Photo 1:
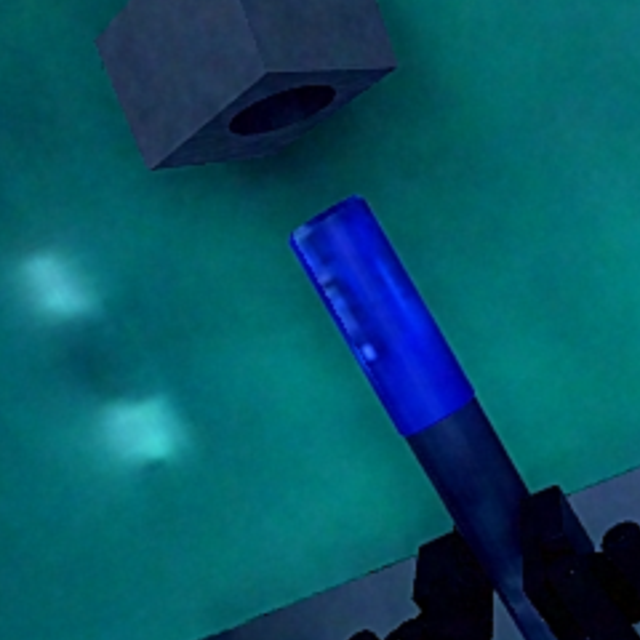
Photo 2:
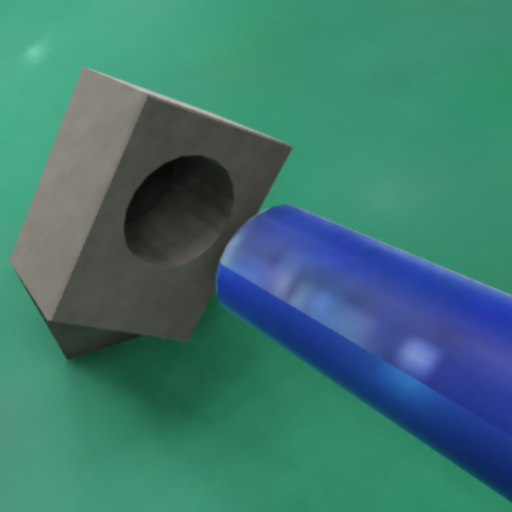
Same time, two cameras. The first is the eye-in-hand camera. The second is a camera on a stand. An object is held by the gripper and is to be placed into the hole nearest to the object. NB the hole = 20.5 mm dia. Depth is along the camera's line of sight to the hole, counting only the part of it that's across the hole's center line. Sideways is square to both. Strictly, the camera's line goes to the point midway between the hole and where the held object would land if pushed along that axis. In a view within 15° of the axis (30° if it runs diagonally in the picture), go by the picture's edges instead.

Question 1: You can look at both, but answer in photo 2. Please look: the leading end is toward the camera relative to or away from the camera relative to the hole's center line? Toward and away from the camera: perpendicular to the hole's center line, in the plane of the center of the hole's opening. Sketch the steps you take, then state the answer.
Photo 2: leading end at (255, 256), hole at (179, 214)
Photo 1: leading end at (323, 214), hole at (282, 110)
Let g be the gap along the axis, d the offset away from photo 2's camera, and s the offset downward in photo 2
s ≈ -1.3 mm
In photo 2 it looks 11.6 mm out along the axis: 0.66 g + 0.75 d + 0.01 s = 11.6
In photo 1 it looks 18.2 mm out along the axis: 0.96 g + 0.22 d + 0.14 s = 18.2
Solving: g = 19.5 mm, d = -1.7 mm
So: Toward
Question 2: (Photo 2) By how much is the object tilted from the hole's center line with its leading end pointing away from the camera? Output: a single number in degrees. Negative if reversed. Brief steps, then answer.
Leading end at (255, 256)
20 mm back along its center line: (401, 335)
If it were straight, that would be at (376, 340)
The difference has a component of 18.7 px away from the camera
At about 5.15 px/mm, that's 18.7 / 5.15 = 3.6 mm
Its tail end leans asin(3.6 / 20) = 10° that way, so its leading end points toward the camera
So: -10
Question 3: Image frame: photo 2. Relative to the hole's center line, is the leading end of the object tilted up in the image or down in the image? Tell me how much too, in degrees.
Down, 6°
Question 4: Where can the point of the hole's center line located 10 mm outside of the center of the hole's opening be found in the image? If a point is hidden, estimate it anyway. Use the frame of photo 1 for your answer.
(303, 166)
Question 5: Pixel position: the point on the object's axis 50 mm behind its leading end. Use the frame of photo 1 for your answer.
(456, 446)
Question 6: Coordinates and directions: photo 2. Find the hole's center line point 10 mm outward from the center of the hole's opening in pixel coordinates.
(215, 239)
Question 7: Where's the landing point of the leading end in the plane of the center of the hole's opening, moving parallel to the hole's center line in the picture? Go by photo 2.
(178, 204)
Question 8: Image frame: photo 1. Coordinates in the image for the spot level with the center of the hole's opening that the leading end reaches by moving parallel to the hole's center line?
(282, 107)
